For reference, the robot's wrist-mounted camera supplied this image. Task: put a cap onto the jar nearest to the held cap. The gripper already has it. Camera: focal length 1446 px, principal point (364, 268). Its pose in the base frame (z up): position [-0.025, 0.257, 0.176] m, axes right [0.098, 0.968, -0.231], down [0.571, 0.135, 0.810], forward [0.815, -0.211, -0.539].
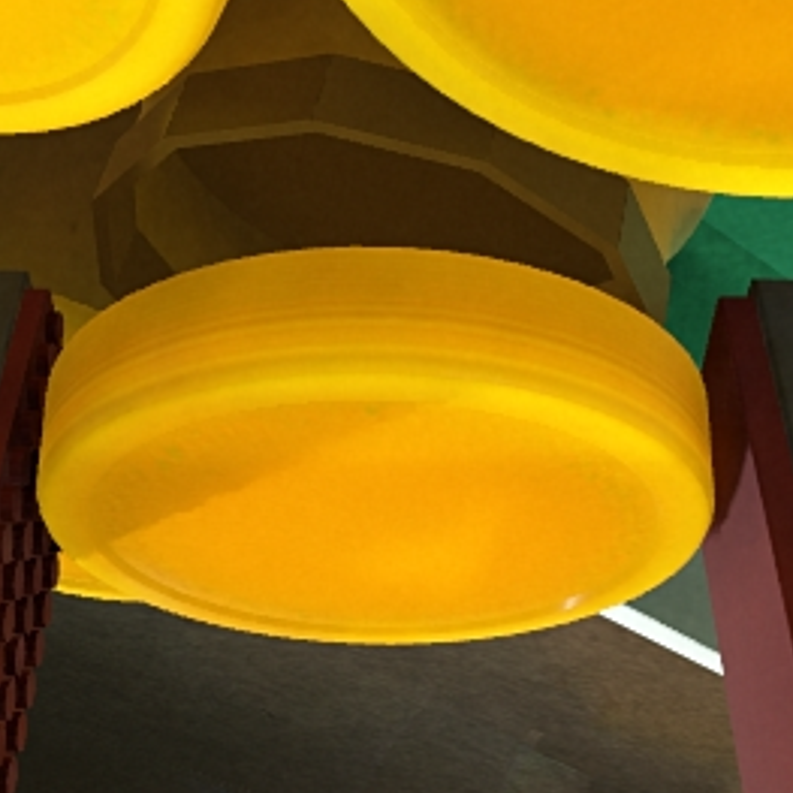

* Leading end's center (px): (375, 429)
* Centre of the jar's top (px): (365, 313)
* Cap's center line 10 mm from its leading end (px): (373, 532)
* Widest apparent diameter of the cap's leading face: 658 px
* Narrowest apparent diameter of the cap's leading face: 307 px
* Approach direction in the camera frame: [0.23, -0.81, 0.54]
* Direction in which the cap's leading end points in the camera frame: [0.02, -0.83, 0.55]
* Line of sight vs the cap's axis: 63 degrees
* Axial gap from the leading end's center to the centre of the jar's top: 8 mm
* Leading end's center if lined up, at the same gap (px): (344, 390)
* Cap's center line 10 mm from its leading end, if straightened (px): (349, 529)

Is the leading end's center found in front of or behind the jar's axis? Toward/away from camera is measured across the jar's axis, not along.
Behind

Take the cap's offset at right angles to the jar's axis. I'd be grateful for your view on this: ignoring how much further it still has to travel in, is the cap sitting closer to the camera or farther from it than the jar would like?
farther

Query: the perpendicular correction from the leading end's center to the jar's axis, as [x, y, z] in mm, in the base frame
[-6.4, -2.3, 0.0]

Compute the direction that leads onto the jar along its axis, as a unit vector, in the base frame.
[0.00, 0.00, -1.00]

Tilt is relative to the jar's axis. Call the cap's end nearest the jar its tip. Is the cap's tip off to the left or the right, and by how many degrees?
The left, 12°

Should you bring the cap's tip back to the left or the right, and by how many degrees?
The right, 12°

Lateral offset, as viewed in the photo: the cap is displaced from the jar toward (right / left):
Right
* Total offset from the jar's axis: 7 mm
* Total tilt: 12 degrees
